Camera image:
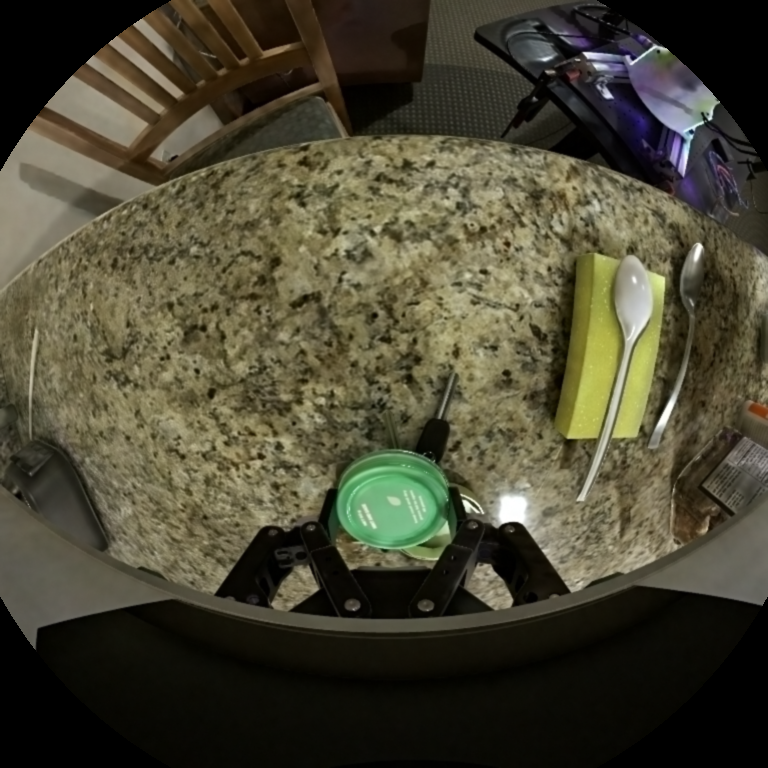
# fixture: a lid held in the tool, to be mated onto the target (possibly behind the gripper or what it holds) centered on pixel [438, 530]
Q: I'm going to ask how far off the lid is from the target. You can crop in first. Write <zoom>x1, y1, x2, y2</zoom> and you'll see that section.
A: <zoom>220, 310, 550, 640</zoom>
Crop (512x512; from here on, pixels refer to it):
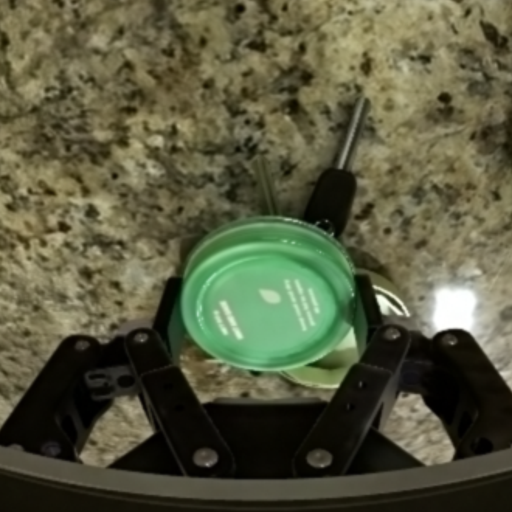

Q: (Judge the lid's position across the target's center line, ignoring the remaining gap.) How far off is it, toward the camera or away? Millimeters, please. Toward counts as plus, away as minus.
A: +34.6 mm

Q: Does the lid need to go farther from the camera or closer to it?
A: Farther from the camera, by 34.6 mm.

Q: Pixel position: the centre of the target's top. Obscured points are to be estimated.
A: (338, 342)

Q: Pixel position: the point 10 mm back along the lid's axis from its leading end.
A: (268, 306)

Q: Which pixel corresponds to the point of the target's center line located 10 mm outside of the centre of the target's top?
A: (341, 358)

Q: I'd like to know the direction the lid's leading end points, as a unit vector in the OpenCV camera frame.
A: [0.03, -0.29, 0.96]

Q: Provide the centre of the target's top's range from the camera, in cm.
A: 22.0 cm

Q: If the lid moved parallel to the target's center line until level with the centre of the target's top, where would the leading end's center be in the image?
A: (268, 289)

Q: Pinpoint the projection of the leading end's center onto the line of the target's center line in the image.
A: (339, 344)
